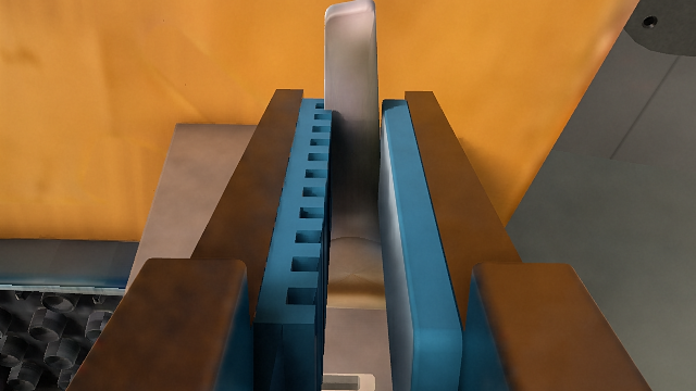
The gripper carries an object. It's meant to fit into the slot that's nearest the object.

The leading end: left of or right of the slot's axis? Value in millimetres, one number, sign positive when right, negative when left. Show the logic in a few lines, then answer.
Leading end at (353, 305), slot at (299, 381)
Gap along the axis ≈ 18.6 mm
Pushed straight in, it lands at (352, 359)
Its miss has a component of 53.4 px right
Scale that way ≈ 5.2 px/mm
Offset = 53.4 / 5.2 = 10.3 mm
So: 10.3

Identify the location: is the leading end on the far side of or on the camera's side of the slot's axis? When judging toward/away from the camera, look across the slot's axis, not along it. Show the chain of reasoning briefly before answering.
Leading end at (353, 305), slot at (299, 381)
Gap along the axis ≈ 18.6 mm
Pushed straight in, it lands at (352, 359)
Its miss has a component of 20.1 px away from the camera
Scale that way ≈ 4.72 px/mm
Offset = 20.1 / 4.72 = 4.3 mm
So: far side

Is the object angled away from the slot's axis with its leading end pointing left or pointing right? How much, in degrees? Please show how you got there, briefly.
Leading end at (353, 305)
50 mm back along its center line: (356, 77)
If it were straight, that would be at (362, 66)
The difference has a component of 6.9 px left
At about 8.48 px/mm, that's 6.9 / 8.48 = 0.8 mm
Its back end leans asin(0.8 / 50) = 1° that way, so its leading end points right
So: right, 1 deg

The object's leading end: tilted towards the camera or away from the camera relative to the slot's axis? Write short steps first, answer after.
If it were straight, the object would be seen about 34° from end-on
It's seen about 32° from end-on
Its back end leans 34 - 32 = 2° towards the camera, so its leading end points away from the camera
So: away

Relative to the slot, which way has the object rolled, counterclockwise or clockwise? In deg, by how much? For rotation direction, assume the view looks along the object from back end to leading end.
0 deg

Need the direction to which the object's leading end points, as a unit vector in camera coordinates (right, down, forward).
[0.00, 0.66, 0.75]

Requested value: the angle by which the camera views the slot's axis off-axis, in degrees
28 deg

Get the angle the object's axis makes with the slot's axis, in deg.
2 deg
